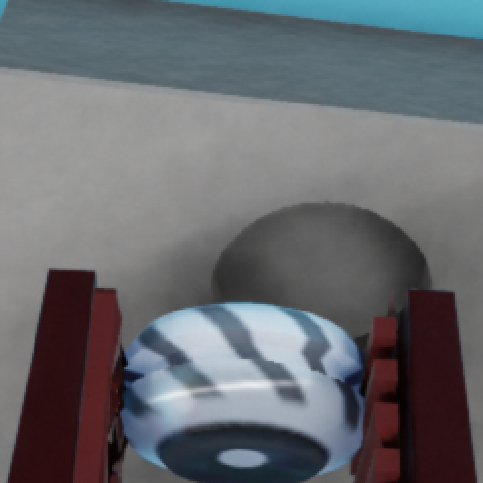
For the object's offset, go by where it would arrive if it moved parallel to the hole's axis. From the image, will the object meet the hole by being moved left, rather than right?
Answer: No
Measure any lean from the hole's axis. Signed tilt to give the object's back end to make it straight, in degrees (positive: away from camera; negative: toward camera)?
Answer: -27°
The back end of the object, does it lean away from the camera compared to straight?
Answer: Yes
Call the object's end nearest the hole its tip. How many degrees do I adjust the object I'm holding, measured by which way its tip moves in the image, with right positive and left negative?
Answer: -2°
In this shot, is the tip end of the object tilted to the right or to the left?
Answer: It's tilted to the right.
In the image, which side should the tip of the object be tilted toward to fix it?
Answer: Left
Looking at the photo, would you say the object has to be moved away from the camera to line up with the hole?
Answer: Yes
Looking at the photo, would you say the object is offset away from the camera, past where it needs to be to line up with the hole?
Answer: No
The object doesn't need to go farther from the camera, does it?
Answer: Yes, it does.
